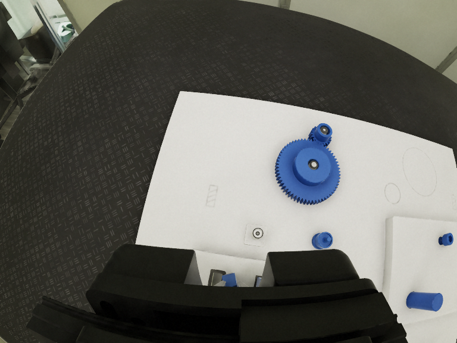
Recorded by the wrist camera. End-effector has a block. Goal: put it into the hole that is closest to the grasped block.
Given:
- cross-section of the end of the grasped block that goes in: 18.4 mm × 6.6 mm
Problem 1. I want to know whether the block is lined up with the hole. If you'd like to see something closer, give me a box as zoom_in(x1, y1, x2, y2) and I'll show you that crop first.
zoom_in(170, 230, 270, 330)
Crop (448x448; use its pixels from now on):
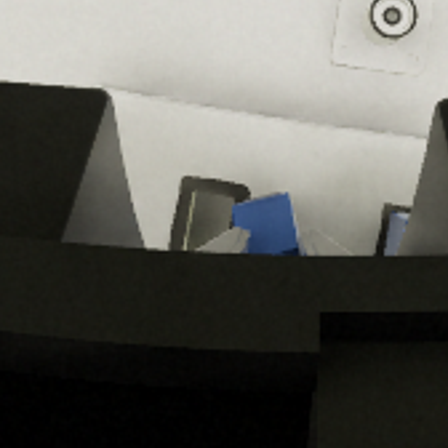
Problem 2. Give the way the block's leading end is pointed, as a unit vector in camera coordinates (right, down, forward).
[0.01, 0.25, 0.97]
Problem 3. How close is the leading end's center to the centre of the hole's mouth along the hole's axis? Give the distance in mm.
Hard to tell when looking along the axis: probably 0 to 8 mm. A side view would help.
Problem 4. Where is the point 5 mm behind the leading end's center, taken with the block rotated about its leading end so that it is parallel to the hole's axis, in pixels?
[275, 247]
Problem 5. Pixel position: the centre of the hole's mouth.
[204, 246]
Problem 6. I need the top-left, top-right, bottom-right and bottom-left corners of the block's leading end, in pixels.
[243, 199], [281, 191], [306, 288], [269, 296]
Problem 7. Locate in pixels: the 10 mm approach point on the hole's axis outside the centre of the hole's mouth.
[201, 253]
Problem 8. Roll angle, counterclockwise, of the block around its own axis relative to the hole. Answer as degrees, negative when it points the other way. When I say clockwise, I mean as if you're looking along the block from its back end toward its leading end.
23
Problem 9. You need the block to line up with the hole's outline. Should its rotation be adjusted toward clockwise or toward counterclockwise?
It should be adjusted toward clockwise.
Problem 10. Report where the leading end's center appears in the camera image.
[275, 244]
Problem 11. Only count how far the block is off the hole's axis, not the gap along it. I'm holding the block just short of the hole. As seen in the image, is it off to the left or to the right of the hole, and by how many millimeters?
To the right, 12.2 mm
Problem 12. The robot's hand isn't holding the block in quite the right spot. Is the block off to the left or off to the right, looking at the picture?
It's off to the right.
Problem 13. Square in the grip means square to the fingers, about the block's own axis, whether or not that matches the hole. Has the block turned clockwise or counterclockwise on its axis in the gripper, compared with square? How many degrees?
counterclockwise, 15°
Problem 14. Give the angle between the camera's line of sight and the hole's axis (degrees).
7°
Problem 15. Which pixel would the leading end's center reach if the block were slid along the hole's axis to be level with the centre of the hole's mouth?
[275, 243]
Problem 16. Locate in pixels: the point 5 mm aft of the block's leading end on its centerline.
[275, 251]
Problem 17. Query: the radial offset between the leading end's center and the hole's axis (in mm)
12.2 mm
